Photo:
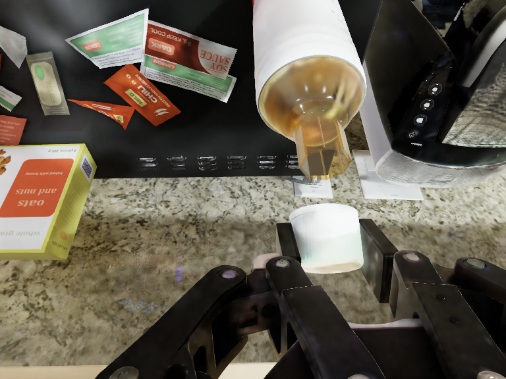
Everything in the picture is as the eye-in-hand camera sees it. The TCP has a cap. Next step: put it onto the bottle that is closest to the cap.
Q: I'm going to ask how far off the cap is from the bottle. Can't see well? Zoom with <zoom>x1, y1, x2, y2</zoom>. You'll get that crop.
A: <zoom>240, 130, 410, 300</zoom>
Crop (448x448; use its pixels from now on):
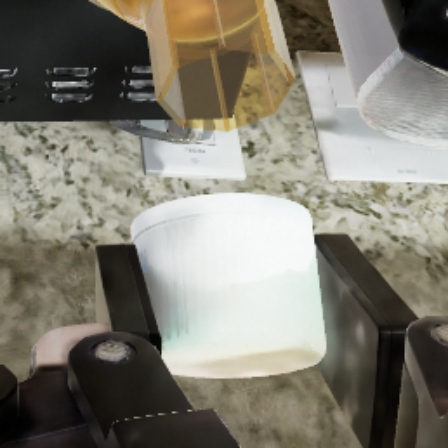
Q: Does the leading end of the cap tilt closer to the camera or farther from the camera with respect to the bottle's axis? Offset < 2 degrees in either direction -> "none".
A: Closer
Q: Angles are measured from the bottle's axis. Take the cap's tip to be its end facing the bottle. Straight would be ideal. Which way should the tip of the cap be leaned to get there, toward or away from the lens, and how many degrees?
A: Away from the lens, 11.1°
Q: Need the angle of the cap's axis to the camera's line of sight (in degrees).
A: 70.2 degrees
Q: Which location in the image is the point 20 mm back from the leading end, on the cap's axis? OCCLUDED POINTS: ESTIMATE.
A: (226, 334)
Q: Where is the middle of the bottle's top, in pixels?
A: (225, 90)
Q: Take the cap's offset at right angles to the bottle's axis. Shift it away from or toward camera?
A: Toward
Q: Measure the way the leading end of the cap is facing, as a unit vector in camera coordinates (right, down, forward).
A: [0.02, -0.91, 0.41]
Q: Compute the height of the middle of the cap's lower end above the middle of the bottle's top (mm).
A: 28.4 mm
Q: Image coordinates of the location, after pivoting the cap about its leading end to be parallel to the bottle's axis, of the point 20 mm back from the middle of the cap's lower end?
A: (237, 326)
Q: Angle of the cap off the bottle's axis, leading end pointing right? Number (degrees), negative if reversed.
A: 6.4
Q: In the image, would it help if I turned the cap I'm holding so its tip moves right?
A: No
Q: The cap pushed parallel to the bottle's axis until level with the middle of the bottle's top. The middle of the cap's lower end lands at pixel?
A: (196, 102)
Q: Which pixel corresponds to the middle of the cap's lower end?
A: (219, 224)
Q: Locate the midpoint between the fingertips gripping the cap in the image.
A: (215, 287)
